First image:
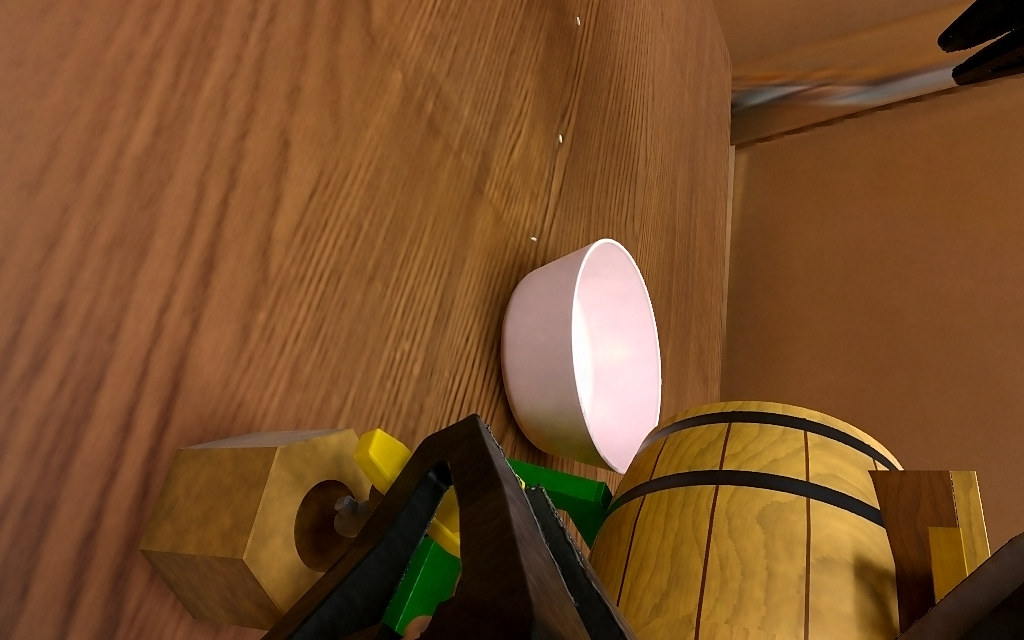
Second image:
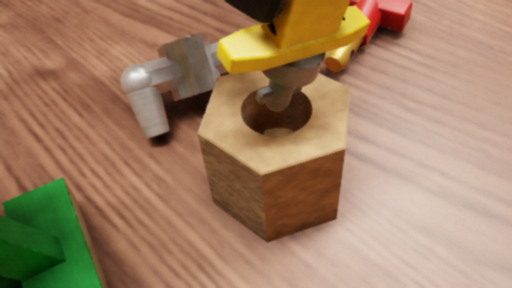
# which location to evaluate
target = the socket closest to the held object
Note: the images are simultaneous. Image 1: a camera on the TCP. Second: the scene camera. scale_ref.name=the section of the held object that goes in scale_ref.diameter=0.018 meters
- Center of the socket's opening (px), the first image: (328, 525)
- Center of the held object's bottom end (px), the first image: (341, 524)
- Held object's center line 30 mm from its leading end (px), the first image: (429, 497)
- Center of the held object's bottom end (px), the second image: (275, 105)
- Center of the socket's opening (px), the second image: (276, 109)
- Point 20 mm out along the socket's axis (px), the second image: (274, 61)
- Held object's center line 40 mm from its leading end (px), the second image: (308, 3)
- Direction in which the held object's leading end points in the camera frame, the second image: [-0.18, 0.58, 0.79]
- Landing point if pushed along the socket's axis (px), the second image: (275, 112)
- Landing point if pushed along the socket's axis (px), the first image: (332, 523)

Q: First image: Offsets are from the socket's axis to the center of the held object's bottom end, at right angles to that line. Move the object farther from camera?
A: No

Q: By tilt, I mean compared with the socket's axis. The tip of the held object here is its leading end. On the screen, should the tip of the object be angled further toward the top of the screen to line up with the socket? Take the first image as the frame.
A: Yes
